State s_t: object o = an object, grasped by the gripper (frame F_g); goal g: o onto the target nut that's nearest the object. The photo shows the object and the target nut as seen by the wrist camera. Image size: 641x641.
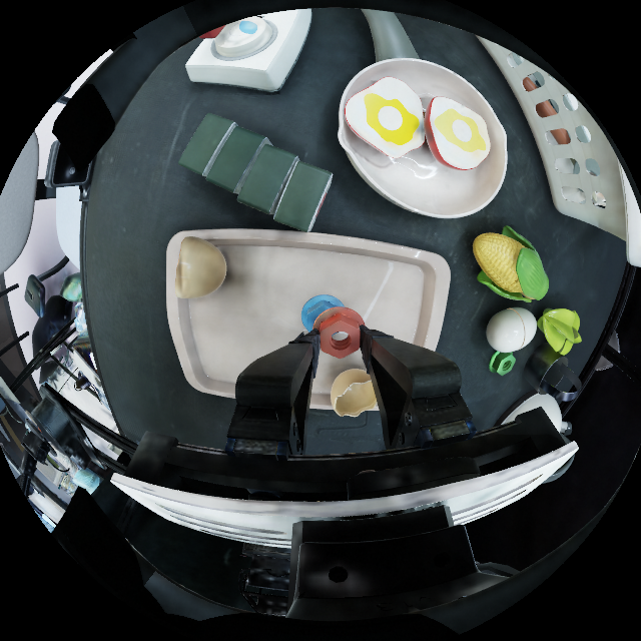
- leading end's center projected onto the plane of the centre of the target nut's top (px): (337, 320)
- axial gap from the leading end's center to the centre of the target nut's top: 15 mm

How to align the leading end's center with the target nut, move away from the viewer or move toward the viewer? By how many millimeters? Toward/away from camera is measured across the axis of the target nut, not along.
1 mm away

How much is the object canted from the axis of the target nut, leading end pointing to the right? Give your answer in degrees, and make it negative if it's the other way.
1
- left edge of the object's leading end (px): (312, 332)
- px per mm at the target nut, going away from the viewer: 1.3
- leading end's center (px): (339, 330)
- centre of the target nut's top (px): (324, 323)

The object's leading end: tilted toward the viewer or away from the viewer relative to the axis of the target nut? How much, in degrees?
2° toward

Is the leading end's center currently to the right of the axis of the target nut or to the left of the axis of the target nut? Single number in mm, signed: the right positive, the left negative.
10

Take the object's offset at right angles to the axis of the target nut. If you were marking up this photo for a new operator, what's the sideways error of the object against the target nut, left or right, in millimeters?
Right, 10 mm
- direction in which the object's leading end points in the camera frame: [0.02, -0.44, 0.90]
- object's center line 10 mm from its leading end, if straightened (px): (340, 337)
